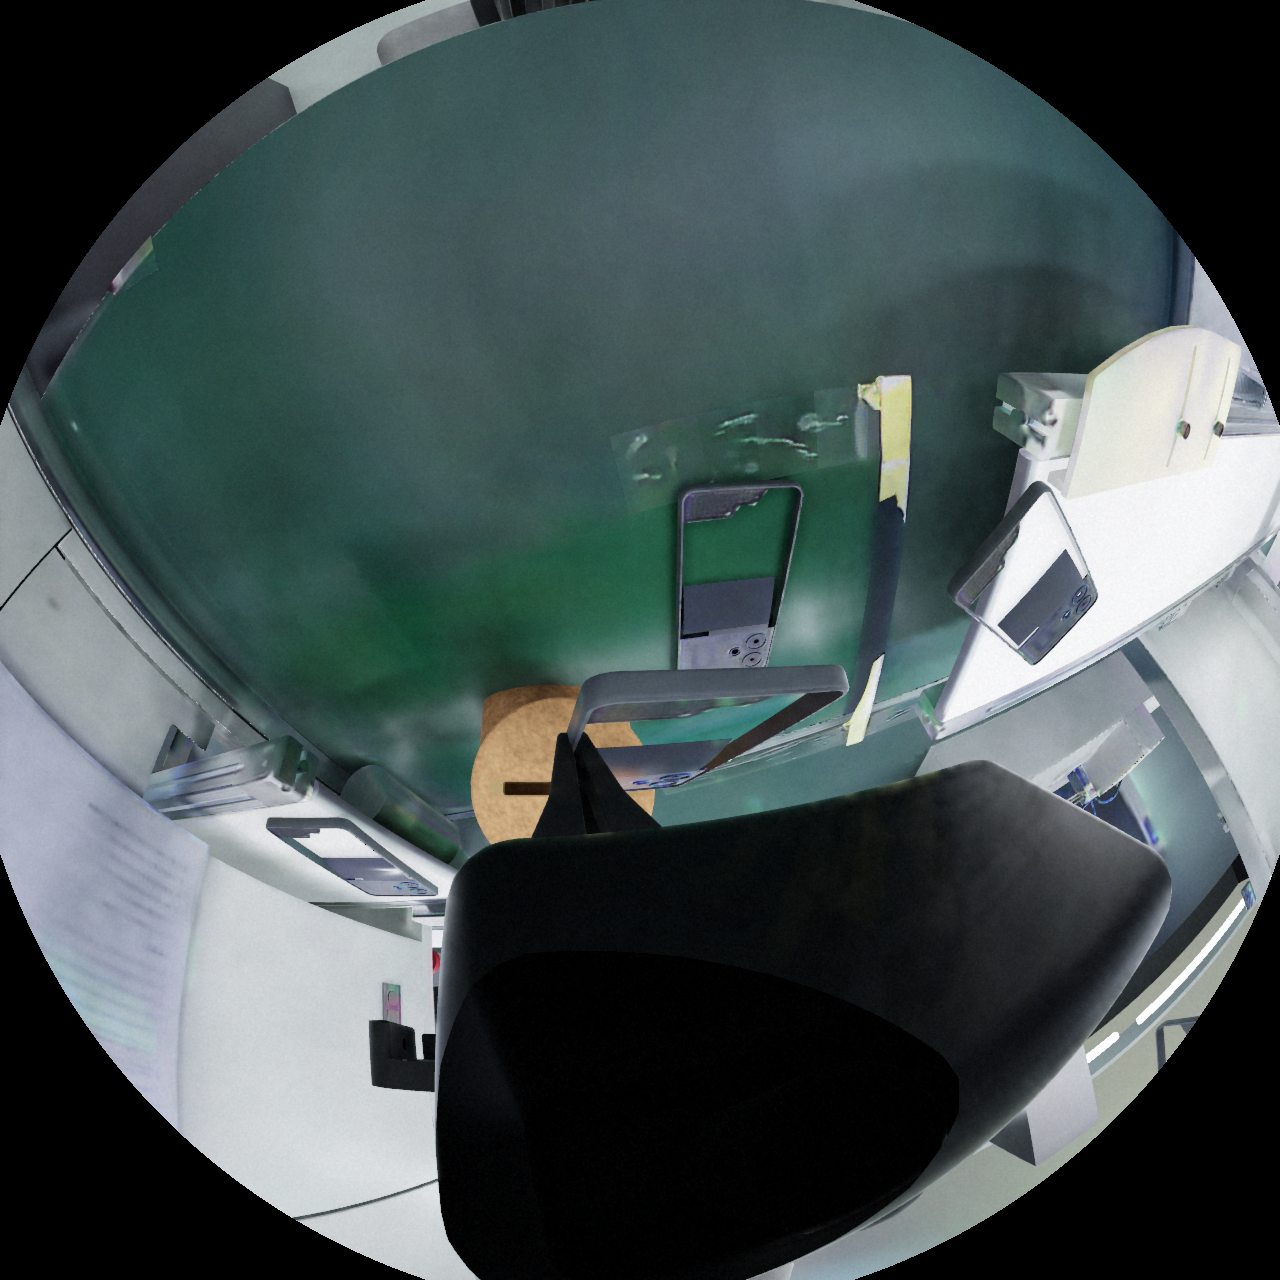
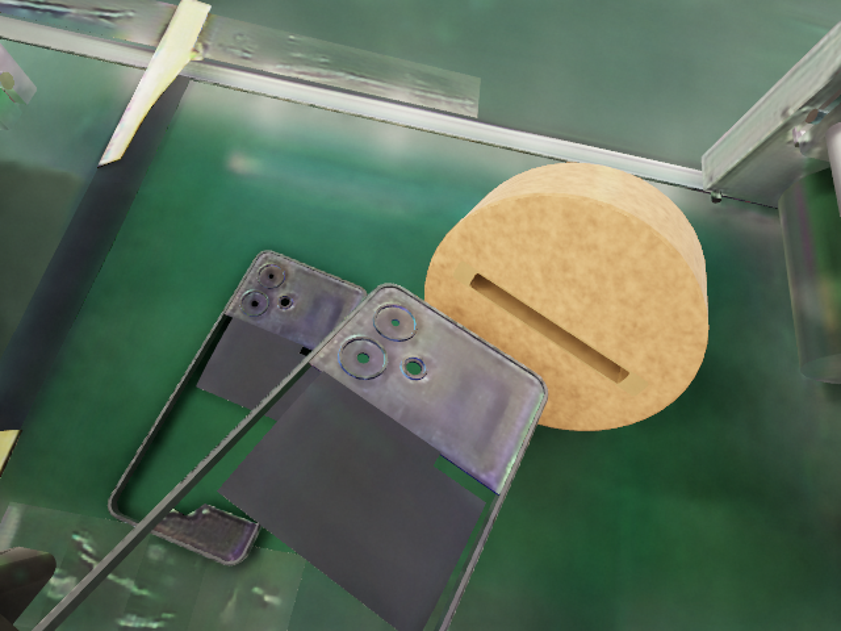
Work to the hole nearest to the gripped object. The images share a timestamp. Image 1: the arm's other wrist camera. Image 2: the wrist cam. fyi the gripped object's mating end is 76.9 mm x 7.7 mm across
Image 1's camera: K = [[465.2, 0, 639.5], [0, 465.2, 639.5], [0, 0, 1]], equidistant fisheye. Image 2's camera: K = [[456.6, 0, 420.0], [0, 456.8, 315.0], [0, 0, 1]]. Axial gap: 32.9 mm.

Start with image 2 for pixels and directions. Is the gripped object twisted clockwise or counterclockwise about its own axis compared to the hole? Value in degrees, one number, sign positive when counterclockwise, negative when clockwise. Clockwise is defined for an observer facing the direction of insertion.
2
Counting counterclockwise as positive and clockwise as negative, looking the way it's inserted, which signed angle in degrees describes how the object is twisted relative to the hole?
2°
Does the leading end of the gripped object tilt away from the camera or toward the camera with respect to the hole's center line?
toward
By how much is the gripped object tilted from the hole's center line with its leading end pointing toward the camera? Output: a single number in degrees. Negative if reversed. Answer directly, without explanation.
9
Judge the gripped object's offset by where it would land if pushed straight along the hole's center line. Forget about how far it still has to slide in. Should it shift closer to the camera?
No
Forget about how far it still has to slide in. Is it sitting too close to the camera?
Yes
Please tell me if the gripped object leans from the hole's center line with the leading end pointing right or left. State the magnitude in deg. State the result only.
1° right
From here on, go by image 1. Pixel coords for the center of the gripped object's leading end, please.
x=616, y=786
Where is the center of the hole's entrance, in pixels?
x=564, y=788
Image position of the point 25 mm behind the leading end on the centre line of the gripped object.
x=625, y=778
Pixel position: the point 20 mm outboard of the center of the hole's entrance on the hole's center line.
x=566, y=788
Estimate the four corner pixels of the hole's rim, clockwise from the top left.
x=502, y=781, x=623, y=780, x=624, y=793, x=503, y=795
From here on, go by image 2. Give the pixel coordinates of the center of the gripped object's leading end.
x=465, y=332
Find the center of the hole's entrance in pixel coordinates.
x=546, y=327
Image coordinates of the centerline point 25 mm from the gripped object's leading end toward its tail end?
x=435, y=376
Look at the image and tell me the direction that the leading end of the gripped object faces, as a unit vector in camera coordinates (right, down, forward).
[0.49, -0.60, 0.63]
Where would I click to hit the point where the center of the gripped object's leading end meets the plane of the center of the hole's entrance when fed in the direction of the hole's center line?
x=492, y=292
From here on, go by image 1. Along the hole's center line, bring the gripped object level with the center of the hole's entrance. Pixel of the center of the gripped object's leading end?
x=607, y=787
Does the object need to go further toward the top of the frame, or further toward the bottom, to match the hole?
Further toward the bottom
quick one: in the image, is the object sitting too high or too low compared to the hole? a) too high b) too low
a
